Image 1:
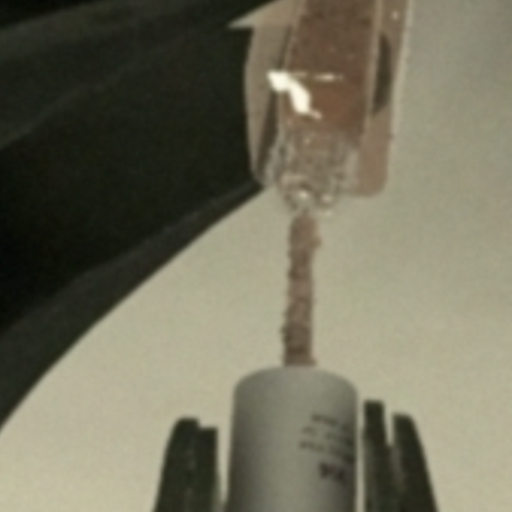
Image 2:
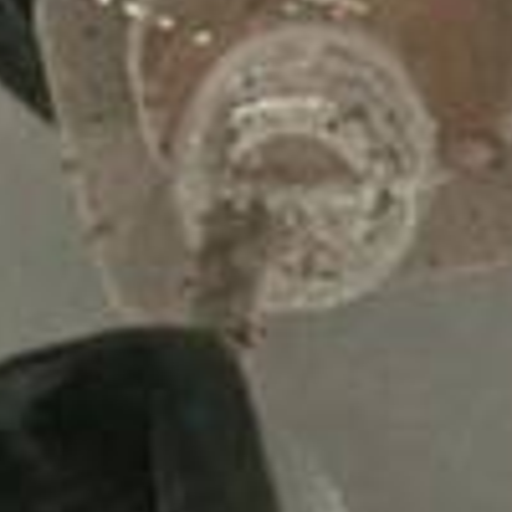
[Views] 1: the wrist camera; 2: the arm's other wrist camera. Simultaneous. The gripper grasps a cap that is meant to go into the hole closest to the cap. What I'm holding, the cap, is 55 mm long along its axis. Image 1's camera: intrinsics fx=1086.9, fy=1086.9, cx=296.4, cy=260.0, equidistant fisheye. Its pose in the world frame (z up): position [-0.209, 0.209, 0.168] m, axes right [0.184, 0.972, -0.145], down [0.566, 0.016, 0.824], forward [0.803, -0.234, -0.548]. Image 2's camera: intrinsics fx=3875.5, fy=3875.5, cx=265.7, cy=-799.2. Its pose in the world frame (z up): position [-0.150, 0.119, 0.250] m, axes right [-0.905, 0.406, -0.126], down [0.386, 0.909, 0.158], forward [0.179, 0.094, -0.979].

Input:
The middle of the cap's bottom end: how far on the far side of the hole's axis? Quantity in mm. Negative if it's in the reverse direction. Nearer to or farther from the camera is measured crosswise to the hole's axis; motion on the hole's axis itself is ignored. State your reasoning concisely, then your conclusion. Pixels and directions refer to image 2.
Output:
Image 2: leading end at [249, 222], hole at [293, 202]
Image 1: leading end at [304, 217], hole at [305, 200]
Let g be the gap along the axis, d the offset away from image 2's camera, and s the offset to the right in image 2
s ≈ -1.6 mm
In image 2 it looks 1.4 mm out along the axis: 0.42 g + 0.91 d + 0.01 s = 1.4
In image 1 it looks 2.2 mm out along the axis: 0.81 g + 0.24 d - 0.54 s = 2.2
Solving: g = 1.4 mm, d = 0.9 mm
Final answer: 0.9
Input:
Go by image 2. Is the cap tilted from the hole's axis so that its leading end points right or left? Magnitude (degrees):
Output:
3° left
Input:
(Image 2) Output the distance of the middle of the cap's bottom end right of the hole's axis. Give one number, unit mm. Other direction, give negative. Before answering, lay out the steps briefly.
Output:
Leading end at [249, 222], hole at [293, 202]
Gap along the axis ≈ 1.3 mm
Pushed straight in, it lands at [253, 210]
Its miss has a component of 36.3 px left
Scale that way ≈ 22.09 px/mm
Offset = 36.3 / 22.09 = 1.6 mm
Final answer: -1.6
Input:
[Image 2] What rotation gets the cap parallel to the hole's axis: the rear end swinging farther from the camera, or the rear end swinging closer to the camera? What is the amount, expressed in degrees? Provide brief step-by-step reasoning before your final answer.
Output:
If it were straight, the cap would be seen about 25° from end-on
It's seen about 31° from end-on
Its rear end leans 31 - 25 = 6° farther from the camera, so its leading end points closer to the camera
Final answer: 6° closer
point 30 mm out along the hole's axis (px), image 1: [268, 411]
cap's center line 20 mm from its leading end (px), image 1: [298, 355]
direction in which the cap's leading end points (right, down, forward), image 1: [0.04, -0.84, 0.55]
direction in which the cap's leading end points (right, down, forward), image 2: [0.11, -0.26, 0.96]
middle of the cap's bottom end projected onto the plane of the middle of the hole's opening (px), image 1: [306, 209]
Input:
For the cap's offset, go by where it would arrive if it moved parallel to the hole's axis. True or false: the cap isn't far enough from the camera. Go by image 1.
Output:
False
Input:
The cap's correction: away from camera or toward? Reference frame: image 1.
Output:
Toward the camera.
